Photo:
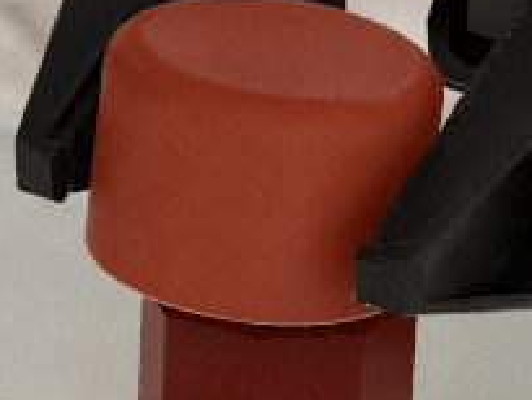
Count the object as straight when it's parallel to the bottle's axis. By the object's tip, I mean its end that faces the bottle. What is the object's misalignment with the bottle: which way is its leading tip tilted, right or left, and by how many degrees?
Left, 4.2 degrees
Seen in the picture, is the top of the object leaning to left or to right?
right
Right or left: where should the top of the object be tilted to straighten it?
left
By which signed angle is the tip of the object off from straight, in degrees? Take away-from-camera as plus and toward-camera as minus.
+2.9°
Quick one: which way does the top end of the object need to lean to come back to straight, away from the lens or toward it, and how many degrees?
Away from the lens, 2.9°
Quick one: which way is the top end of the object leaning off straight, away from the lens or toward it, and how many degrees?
Toward the lens, 2.9°
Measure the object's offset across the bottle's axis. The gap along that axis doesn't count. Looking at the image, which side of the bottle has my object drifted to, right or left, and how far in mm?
Left, 2 mm
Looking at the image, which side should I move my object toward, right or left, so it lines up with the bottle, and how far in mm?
Right, 2 mm
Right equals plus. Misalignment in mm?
-2 mm
